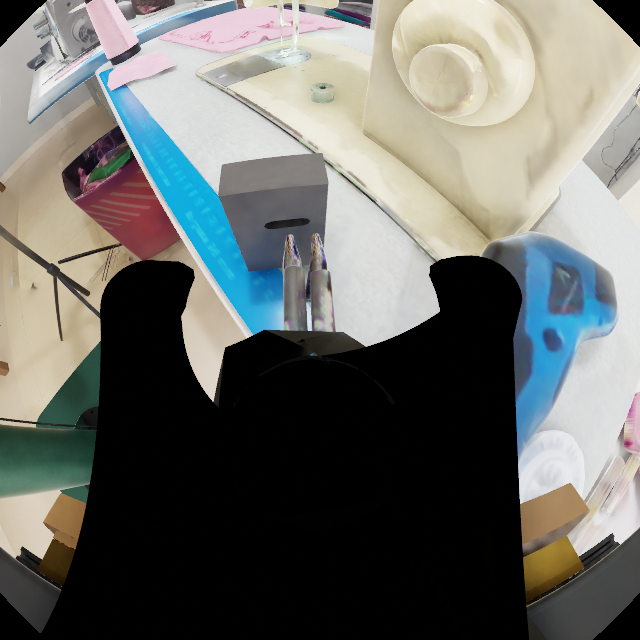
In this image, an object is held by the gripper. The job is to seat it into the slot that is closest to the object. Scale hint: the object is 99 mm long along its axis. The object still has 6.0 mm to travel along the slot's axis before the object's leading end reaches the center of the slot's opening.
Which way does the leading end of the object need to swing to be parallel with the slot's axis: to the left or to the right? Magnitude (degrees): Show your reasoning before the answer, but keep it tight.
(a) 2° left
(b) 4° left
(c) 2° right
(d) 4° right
Leading end at [302, 234]
30 mm back along its center line: [305, 305]
If it were straight, that would be at [311, 305]
The difference has a component of 5.7 px to the left
At about 2.93 px/mm, that's 5.7 / 2.93 = 1.9 mm
Its tail end leans asin(1.9 / 30) = 4° that way, so its leading end points to the right
So: b
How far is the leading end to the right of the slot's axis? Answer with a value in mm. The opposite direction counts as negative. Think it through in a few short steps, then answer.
Leading end at [302, 234], slot at [287, 223]
Gap along the axis ≈ 6.0 mm
Pushed straight in, it lands at [301, 222]
Its miss has a component of 14.2 px to the right
Scale that way ≈ 2.52 px/mm
Offset = 14.2 / 2.52 = 5.6 mm
So: 5.6
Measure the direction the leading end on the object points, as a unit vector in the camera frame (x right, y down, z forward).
[-0.06, -0.94, 0.33]
